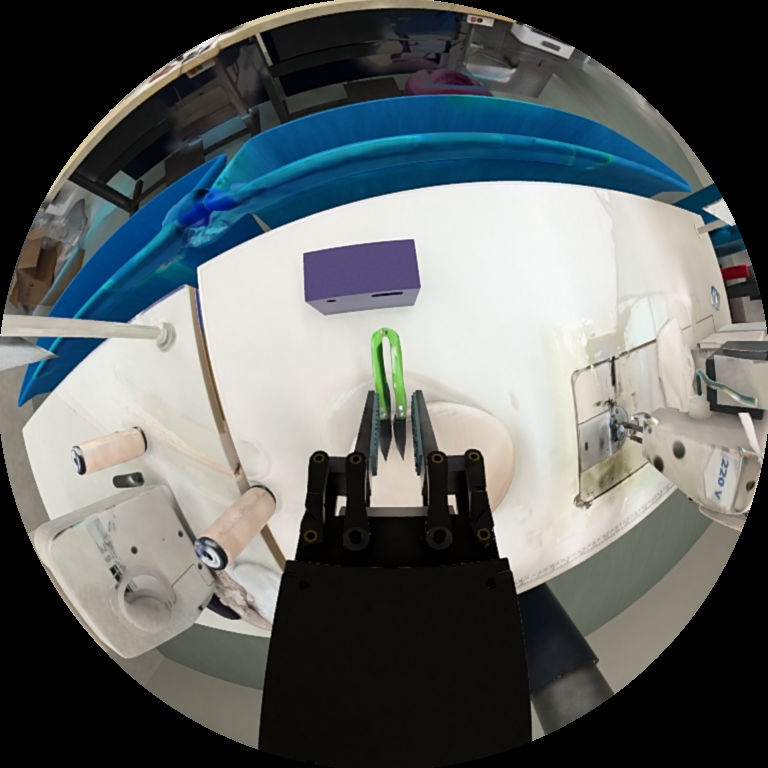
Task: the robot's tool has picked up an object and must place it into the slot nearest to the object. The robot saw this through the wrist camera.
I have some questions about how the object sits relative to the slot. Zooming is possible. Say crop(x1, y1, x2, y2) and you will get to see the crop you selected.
crop(300, 270, 510, 480)
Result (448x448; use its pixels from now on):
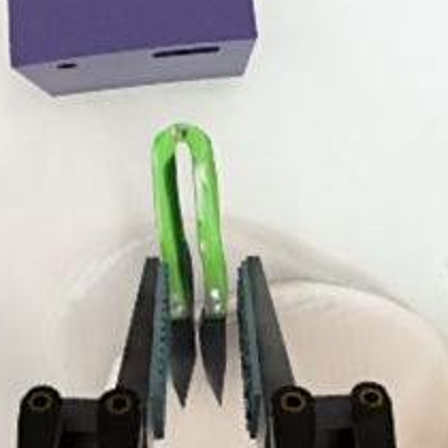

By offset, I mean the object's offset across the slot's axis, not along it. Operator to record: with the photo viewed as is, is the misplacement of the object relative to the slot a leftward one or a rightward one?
Leftward

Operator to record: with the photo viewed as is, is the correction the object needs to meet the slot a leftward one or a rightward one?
Rightward

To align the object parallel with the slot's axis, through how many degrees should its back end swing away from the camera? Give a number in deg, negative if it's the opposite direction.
0

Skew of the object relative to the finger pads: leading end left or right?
left

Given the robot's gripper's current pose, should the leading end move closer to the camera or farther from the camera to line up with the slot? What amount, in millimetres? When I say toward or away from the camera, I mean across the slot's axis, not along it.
Can't tell exactly from this view: somewhere between 13.0 mm closer and 0.0 mm. I'd look again from closer, or from another side.

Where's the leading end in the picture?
(178, 124)

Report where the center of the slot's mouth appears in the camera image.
(185, 52)

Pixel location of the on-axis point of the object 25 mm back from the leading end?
(185, 193)

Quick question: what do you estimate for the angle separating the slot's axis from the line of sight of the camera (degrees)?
75

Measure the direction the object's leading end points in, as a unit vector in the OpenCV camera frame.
[-0.10, -0.99, -0.07]

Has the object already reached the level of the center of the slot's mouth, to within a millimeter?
no

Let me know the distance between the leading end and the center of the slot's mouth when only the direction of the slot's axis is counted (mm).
25.6

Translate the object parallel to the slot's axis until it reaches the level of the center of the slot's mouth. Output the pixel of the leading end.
(171, 55)

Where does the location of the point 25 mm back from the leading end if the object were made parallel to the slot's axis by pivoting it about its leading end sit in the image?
(185, 193)
